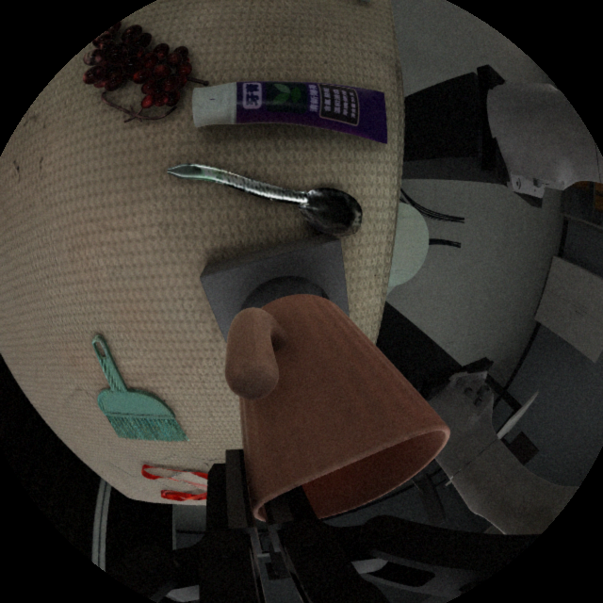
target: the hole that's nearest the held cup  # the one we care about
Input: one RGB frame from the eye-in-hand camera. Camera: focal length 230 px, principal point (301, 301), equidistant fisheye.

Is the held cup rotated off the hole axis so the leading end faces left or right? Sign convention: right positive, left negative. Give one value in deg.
-1
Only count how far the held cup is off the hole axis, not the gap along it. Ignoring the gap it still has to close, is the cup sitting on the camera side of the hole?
Yes
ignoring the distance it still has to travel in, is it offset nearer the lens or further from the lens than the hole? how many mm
nearer the lens, 4.7 mm
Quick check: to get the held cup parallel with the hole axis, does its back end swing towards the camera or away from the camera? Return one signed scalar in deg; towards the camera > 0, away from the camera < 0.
1
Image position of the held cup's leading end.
(295, 346)
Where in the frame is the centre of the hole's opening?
(287, 321)
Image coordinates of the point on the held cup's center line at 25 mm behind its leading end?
(306, 371)
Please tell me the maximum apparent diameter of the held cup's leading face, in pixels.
113
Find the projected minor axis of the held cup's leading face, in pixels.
89
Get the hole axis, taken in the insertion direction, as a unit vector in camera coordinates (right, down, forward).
[-0.24, -0.42, 0.88]
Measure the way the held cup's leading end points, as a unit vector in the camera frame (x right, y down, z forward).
[-0.26, -0.42, 0.87]
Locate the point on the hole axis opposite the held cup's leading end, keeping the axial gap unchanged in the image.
(298, 351)
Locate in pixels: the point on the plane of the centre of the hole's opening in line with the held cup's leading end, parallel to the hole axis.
(285, 317)
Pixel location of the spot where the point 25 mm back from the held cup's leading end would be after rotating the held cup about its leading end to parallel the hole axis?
(305, 371)
